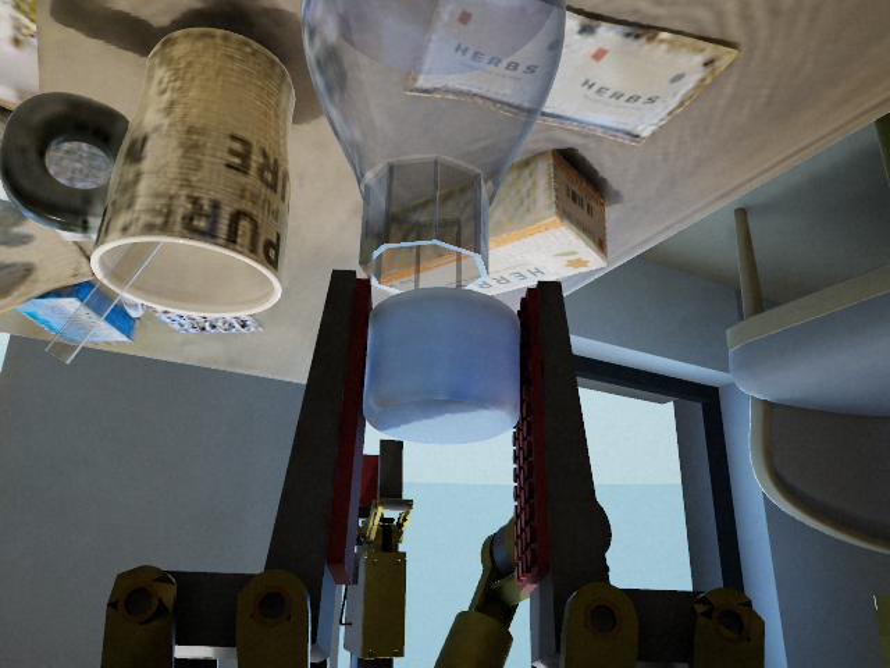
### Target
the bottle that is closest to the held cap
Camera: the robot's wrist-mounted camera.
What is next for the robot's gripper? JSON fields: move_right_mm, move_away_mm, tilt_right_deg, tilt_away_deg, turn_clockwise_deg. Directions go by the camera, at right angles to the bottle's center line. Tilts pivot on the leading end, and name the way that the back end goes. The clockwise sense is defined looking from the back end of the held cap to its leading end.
{"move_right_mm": -4.4, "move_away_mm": -8.7, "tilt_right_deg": 0, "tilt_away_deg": 5, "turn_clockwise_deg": 0}
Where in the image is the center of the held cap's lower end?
[444, 322]
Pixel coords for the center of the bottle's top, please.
[424, 271]
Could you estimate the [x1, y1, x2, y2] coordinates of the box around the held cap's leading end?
[368, 283, 520, 354]
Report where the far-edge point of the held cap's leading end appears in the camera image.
[442, 354]
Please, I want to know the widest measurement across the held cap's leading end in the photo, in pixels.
152 px
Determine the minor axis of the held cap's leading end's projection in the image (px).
71 px
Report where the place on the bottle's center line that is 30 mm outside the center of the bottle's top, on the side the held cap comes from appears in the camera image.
[419, 415]
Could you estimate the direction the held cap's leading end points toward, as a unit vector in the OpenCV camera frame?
[0.03, -0.89, 0.45]
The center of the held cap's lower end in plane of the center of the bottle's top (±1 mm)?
No
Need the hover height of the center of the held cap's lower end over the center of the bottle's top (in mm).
7.5 mm
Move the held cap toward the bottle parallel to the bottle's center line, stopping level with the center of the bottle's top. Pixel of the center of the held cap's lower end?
[444, 289]
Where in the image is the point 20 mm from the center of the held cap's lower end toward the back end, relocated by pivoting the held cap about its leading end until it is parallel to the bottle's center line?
[441, 414]
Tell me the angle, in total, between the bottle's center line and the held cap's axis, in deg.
5°
